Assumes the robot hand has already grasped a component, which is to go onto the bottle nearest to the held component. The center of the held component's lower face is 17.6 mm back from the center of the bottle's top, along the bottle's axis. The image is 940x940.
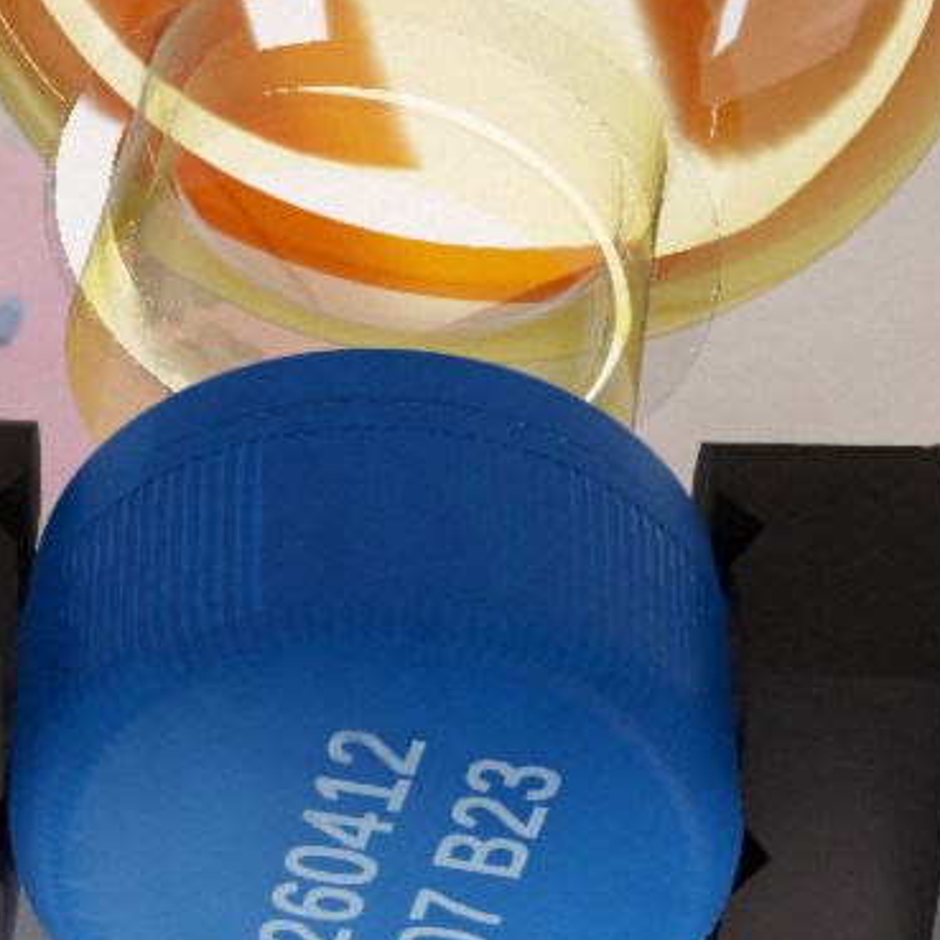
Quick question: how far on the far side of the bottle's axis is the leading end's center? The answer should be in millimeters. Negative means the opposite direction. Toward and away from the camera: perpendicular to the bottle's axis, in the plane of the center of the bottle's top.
-0.6
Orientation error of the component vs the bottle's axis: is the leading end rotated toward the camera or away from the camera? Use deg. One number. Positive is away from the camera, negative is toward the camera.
4
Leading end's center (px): (375, 596)
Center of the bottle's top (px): (368, 295)
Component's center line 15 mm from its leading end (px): (374, 893)
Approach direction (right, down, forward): [0.14, -0.60, 0.79]
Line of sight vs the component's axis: 46 deg
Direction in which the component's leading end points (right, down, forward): [-0.01, -0.56, 0.83]
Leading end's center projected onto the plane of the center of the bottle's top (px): (434, 299)
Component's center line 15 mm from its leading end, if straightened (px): (315, 904)
